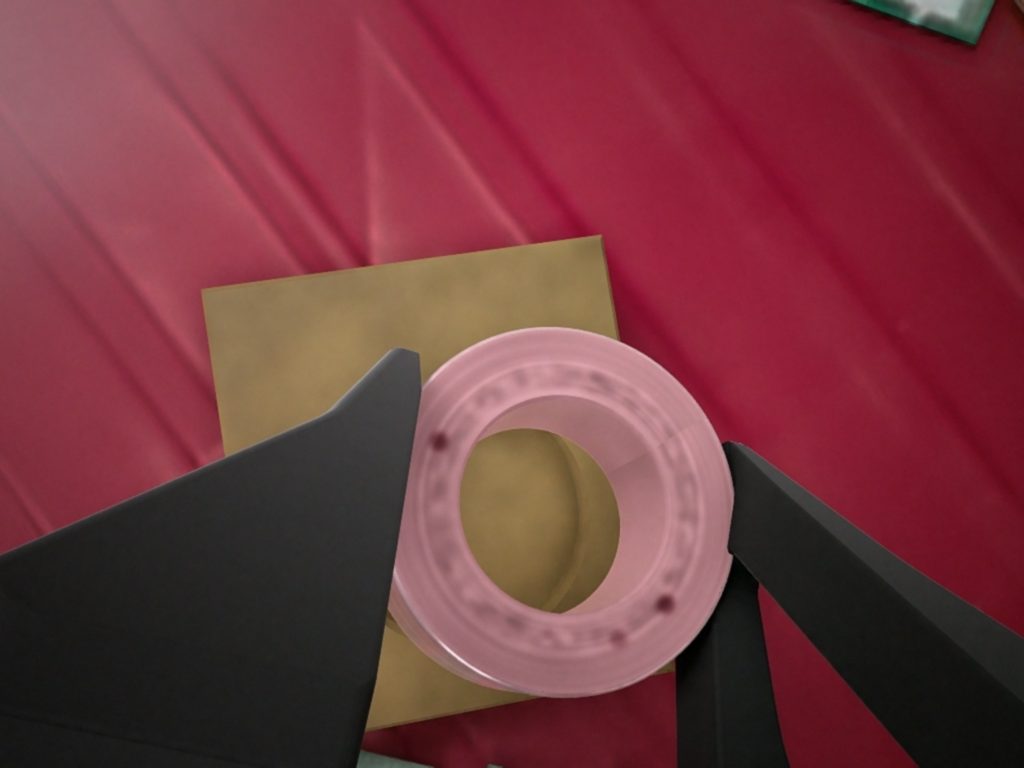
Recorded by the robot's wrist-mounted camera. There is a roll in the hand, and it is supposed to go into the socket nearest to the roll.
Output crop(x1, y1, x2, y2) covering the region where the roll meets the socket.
crop(220, 188, 800, 768)
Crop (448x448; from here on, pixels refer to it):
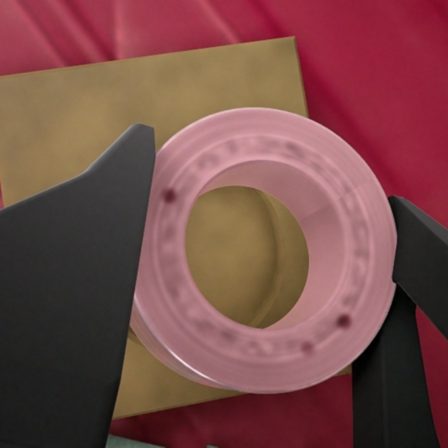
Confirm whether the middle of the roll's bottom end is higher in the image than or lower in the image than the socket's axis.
Higher
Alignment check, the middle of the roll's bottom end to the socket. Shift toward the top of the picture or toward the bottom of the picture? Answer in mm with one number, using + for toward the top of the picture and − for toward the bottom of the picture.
-1.7
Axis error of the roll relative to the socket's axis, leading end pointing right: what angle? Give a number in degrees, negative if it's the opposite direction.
-7
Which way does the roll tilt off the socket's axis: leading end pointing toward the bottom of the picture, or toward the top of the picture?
Down
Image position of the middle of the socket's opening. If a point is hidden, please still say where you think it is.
(187, 255)
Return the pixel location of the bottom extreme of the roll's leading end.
(245, 389)
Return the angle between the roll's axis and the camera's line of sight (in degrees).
16°
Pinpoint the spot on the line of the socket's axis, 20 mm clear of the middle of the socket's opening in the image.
(195, 261)
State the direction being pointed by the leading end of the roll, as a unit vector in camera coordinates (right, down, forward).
[-0.24, 0.25, 0.94]
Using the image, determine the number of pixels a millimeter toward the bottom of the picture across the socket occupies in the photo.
4.7
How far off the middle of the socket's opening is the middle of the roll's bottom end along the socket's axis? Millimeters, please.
Hard to tell when looking along the axis: about 25 to 43 mm. A side view would settle it.
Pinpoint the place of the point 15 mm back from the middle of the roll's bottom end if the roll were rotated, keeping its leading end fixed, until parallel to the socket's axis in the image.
(252, 263)
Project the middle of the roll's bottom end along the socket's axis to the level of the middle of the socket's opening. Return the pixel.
(213, 246)
